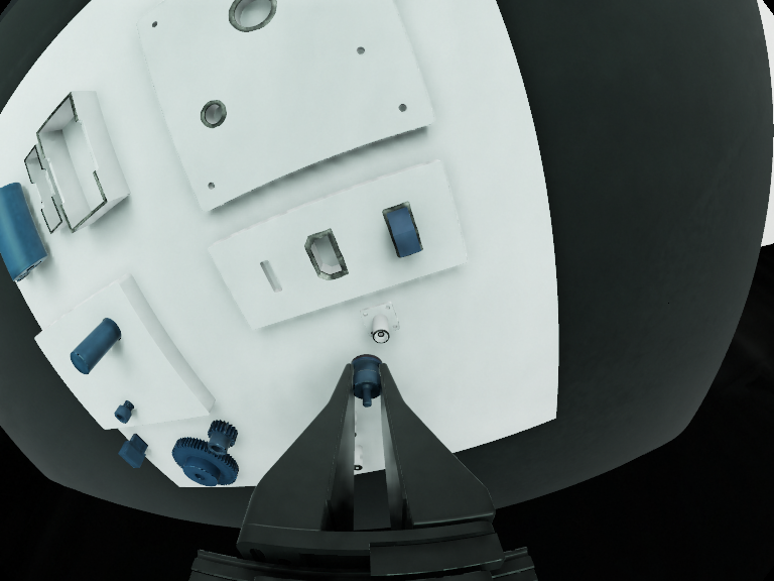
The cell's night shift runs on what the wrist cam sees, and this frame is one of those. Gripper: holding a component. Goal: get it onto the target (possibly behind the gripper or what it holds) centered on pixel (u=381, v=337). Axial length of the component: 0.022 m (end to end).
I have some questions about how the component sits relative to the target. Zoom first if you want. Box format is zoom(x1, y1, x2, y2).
zoom(300, 290, 430, 420)
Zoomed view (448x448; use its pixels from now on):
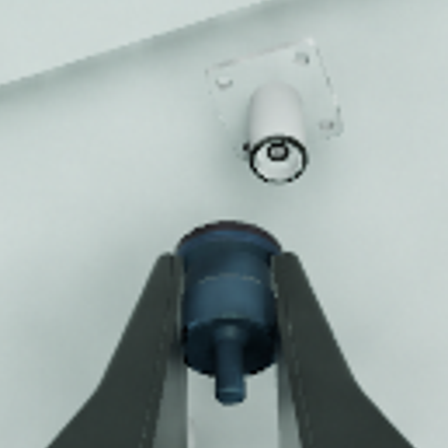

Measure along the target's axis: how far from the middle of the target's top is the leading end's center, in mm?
19.7 mm

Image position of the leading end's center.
[228, 256]

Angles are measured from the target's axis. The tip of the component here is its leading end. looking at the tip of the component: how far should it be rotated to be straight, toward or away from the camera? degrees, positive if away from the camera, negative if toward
+9°

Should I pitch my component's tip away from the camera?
Yes.

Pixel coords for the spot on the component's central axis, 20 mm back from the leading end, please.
[230, 385]

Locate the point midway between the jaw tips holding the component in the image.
[235, 293]

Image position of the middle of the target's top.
[278, 161]

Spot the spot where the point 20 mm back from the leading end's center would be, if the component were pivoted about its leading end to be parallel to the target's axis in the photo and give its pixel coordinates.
[227, 368]

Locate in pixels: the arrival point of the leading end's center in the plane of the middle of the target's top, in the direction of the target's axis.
[229, 165]

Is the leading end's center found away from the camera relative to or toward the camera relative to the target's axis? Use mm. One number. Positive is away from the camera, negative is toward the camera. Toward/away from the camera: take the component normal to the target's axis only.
0.6
